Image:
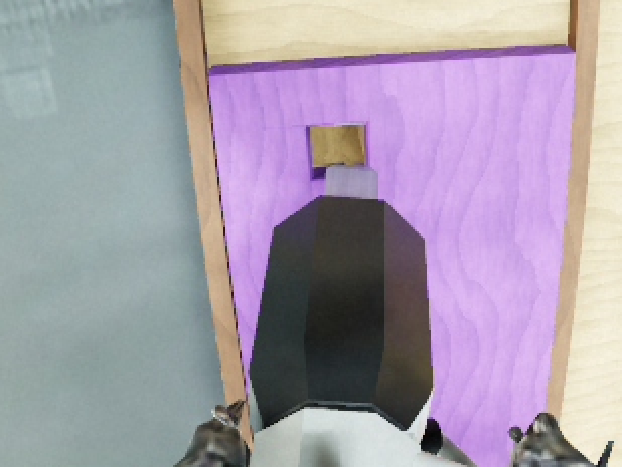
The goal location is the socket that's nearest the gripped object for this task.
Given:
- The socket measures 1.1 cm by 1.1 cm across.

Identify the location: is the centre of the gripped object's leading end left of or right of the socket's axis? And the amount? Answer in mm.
1.5 mm right
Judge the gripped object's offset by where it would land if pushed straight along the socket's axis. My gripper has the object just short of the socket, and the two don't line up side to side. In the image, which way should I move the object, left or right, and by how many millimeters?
Left, 1.5 mm
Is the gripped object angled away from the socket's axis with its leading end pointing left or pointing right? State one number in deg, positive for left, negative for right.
-8
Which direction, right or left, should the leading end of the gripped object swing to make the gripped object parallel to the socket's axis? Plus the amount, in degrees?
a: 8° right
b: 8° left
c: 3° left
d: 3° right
b
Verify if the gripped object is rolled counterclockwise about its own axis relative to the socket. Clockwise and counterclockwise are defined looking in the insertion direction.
No
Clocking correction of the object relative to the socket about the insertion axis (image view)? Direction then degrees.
CCW 6 deg
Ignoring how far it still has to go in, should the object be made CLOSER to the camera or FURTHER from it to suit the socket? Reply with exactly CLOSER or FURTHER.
CLOSER
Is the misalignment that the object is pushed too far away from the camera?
Yes
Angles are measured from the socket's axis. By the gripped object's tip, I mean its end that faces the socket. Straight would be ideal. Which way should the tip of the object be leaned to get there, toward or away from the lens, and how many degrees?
Away from the lens, 7°
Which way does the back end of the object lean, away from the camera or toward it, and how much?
Away from the camera, 7 degrees.
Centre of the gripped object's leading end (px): x=351, y=179
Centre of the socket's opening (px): x=338, y=152
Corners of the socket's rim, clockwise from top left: x=308, y=127, x=367, y=123, x=368, y=176, x=311, y=180
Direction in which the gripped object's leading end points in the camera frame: [0.04, -0.50, 0.87]
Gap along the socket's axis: 3.6 mm
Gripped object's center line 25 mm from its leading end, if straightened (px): x=363, y=242
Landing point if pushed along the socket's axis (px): x=349, y=171
